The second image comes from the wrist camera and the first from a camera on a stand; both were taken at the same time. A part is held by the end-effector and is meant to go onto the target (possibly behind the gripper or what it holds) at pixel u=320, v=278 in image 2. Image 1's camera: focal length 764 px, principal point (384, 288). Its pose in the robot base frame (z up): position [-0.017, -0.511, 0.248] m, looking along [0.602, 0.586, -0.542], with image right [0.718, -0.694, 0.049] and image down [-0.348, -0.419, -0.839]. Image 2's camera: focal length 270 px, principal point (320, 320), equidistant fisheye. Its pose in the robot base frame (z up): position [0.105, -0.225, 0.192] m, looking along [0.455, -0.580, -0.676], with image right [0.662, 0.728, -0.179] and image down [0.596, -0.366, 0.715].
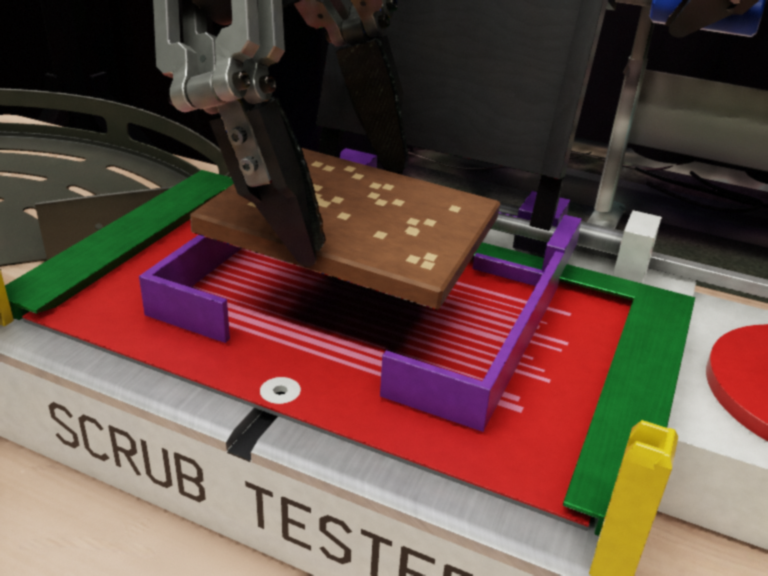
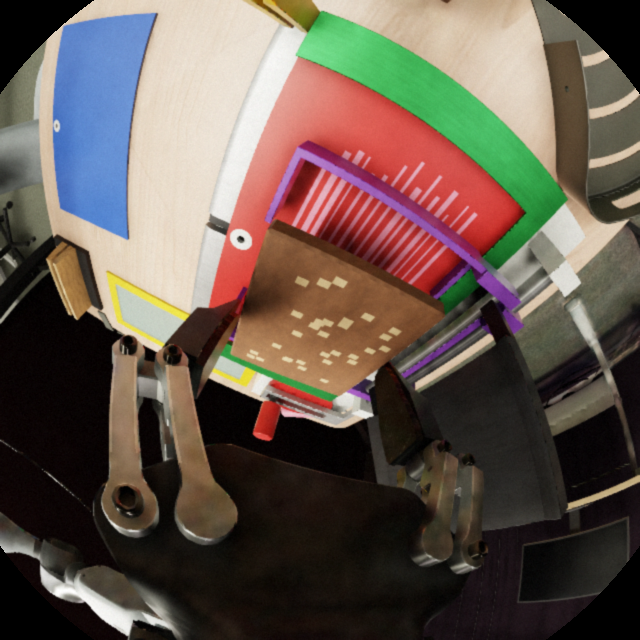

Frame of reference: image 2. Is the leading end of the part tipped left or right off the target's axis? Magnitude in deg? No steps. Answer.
0°
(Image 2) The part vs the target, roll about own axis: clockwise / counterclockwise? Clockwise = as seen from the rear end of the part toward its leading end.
Counterclockwise
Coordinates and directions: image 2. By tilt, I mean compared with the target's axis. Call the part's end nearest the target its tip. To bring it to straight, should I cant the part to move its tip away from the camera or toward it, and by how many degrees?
Tip away from the camera, 3°
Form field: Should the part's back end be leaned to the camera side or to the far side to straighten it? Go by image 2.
The back end should be leaned 3° to the camera side.
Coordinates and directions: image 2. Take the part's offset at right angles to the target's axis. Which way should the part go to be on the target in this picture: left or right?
left
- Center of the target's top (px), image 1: (348, 314)
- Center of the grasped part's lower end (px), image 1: (352, 226)
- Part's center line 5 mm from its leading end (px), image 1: (353, 215)
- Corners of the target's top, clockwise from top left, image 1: (36, 322), (224, 197), (632, 307), (560, 516)
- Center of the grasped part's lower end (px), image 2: (318, 327)
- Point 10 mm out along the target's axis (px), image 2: (318, 288)
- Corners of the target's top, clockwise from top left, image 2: (297, 55), (523, 208), (331, 384), (204, 327)
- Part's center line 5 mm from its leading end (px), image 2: (317, 334)
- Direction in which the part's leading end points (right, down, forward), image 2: [0.19, -0.75, 0.63]
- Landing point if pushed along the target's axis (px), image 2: (330, 280)
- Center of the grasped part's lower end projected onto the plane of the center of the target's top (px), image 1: (350, 306)
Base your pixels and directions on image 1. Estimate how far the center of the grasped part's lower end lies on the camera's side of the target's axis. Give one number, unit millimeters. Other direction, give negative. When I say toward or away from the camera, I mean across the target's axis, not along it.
-6
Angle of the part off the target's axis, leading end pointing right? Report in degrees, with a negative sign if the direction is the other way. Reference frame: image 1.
-3
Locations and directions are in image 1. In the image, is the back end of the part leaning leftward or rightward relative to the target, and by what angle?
Rightward, 3°
